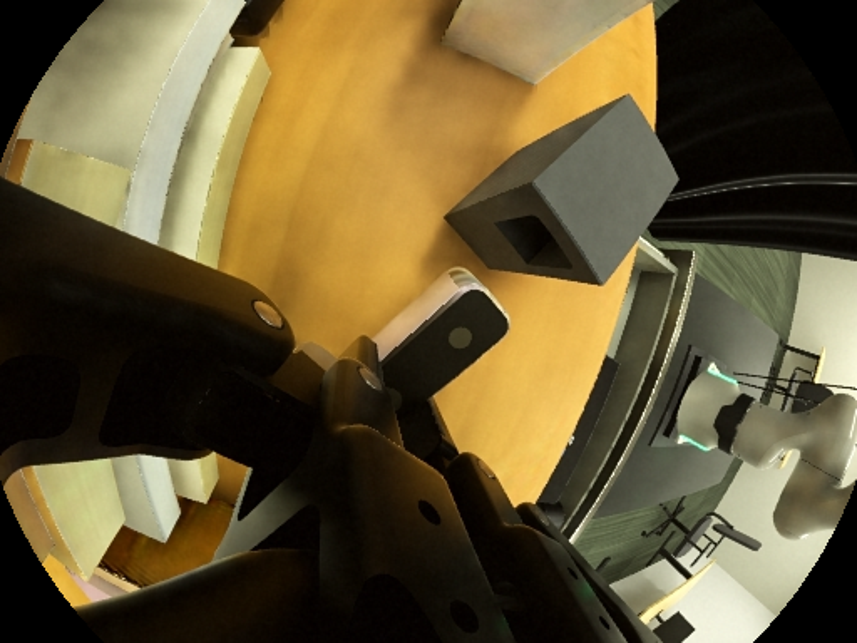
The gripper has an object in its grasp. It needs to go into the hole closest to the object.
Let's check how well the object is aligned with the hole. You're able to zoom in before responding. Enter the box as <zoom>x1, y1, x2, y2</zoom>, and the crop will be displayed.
<zoom>290, 60, 620, 390</zoom>
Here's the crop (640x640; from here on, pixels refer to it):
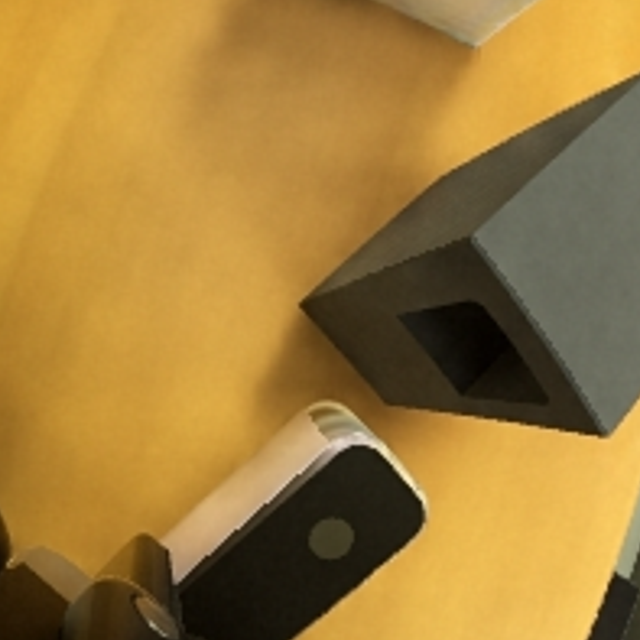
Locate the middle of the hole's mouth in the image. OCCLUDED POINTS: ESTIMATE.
[469, 355]
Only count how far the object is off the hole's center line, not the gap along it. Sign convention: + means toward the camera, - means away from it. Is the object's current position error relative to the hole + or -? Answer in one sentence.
The error is +.
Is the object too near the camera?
Yes
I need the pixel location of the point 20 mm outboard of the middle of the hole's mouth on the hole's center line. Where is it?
[381, 446]
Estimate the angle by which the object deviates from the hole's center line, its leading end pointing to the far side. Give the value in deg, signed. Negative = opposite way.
-11
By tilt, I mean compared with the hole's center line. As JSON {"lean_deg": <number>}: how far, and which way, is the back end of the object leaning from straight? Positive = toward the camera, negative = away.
{"lean_deg": -11}
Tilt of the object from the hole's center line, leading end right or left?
Right
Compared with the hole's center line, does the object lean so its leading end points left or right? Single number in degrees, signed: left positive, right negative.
-4
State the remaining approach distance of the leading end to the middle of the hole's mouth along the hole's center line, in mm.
20.2 mm
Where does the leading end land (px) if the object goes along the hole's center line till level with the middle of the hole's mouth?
[473, 351]
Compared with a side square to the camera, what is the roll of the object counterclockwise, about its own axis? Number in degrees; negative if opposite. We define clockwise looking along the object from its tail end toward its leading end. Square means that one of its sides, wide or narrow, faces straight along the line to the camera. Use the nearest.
-20
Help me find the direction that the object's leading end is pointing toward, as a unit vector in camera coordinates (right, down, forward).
[0.73, -0.65, -0.18]
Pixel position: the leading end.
[383, 445]
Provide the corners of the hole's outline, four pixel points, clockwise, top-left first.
[395, 314], [479, 298], [555, 406], [461, 397]
